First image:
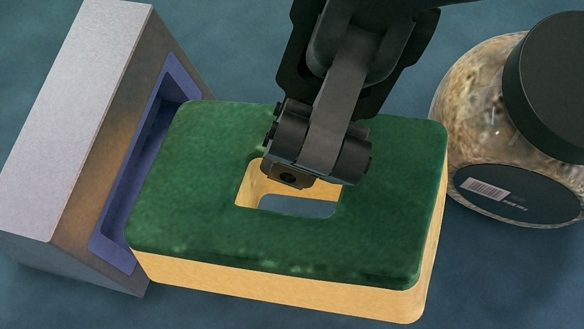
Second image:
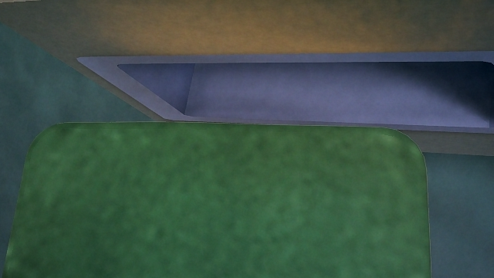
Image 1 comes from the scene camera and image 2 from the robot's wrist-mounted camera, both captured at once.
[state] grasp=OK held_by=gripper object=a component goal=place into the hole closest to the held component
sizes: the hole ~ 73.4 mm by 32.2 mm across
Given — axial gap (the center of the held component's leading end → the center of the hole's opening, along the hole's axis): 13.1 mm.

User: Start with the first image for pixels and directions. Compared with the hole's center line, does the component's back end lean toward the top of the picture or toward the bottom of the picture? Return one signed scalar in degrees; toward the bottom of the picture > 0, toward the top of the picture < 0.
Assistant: -5
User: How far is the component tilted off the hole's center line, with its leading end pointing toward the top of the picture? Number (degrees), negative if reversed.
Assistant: -5
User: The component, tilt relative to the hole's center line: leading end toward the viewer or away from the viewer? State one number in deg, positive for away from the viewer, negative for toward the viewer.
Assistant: -3
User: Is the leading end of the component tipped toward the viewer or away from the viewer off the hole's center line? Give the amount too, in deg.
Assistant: 3 degrees toward
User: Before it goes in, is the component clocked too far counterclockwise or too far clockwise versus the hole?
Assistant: clockwise
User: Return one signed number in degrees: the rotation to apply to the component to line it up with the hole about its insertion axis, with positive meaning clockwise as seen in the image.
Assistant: -14
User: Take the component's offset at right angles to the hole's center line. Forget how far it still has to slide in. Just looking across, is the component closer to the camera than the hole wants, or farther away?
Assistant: closer
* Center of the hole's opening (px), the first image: (150, 163)
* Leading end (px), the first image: (161, 185)
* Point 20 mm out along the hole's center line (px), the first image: (191, 172)
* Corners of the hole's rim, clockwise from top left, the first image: (166, 69), (194, 106), (134, 256), (98, 231)
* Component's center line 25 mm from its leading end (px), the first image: (218, 192)
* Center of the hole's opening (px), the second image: (303, 95)
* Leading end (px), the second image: (233, 143)
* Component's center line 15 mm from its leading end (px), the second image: (226, 219)
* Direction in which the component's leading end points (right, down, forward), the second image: [0.08, -0.96, 0.28]
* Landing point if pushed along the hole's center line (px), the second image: (244, 81)
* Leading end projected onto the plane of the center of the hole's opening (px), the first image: (134, 179)
